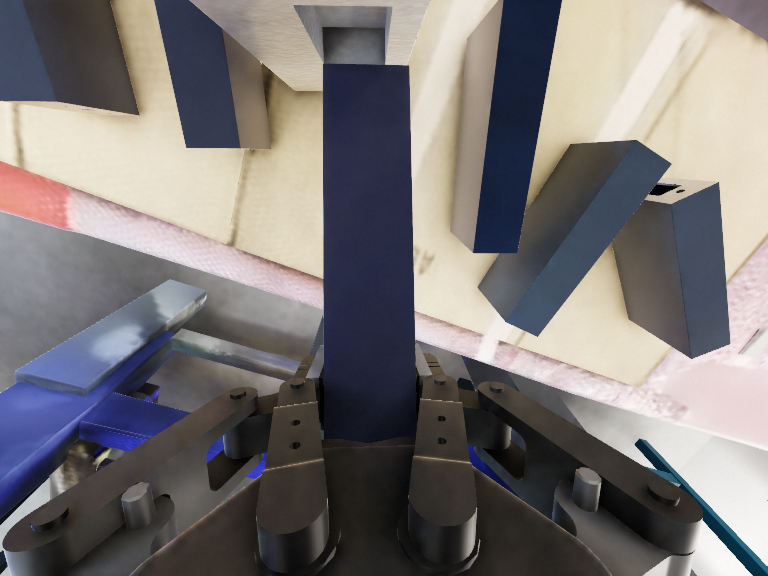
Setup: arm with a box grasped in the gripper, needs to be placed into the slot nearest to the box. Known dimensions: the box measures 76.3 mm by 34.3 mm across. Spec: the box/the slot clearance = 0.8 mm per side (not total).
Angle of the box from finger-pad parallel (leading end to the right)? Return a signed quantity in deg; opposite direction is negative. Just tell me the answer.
0
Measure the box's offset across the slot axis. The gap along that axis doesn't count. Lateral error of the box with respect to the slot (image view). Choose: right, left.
Right
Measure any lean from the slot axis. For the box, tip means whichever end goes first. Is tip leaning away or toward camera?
away
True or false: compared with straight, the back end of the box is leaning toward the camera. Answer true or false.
true
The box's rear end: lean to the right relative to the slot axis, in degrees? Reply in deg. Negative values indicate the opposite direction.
-1
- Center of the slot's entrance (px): (350, 42)
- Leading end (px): (366, 120)
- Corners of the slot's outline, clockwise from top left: (292, 4), (392, 6), (385, 65), (323, 64)
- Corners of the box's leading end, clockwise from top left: (322, 62), (409, 64), (394, 156), (339, 156)
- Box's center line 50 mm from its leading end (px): (368, 216)
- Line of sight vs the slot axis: 75 degrees
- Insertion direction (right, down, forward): [0.00, -0.92, -0.38]
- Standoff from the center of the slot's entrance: 33.1 mm
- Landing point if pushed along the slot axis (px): (365, 42)
